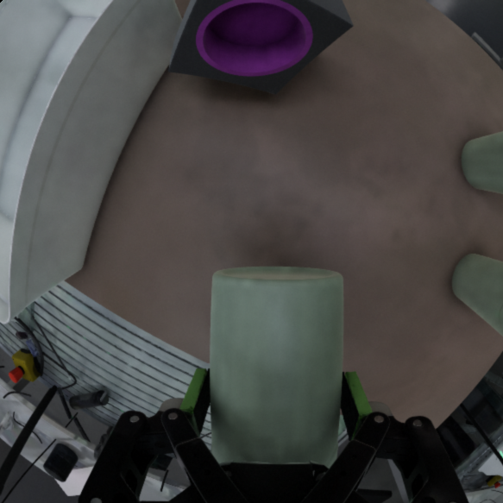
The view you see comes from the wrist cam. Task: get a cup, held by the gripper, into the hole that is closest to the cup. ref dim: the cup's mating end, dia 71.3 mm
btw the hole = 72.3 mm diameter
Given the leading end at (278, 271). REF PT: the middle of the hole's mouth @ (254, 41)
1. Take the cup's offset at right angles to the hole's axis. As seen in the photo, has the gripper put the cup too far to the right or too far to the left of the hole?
It has put it too far to the right.
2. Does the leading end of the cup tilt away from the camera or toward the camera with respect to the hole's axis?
Toward
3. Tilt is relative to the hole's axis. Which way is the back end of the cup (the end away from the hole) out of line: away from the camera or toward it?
Away from the camera
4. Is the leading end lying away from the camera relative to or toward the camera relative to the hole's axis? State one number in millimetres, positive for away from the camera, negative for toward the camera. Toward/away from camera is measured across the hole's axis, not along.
0.5
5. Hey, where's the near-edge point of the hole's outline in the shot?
(251, 2)
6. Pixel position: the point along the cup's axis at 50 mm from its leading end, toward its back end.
(276, 360)
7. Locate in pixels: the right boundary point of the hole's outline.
(305, 40)
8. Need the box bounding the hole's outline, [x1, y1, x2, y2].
[203, 2, 305, 72]
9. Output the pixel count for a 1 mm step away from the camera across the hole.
1.0
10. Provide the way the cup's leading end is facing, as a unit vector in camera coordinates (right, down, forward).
[0.01, -0.99, -0.13]
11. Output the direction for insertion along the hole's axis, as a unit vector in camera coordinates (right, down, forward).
[-0.06, -1.00, -0.01]
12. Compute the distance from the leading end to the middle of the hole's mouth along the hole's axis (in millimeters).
162.6 mm
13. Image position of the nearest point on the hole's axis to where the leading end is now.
(268, 271)
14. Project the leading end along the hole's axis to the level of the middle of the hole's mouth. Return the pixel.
(261, 41)
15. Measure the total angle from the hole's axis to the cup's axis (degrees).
8 degrees
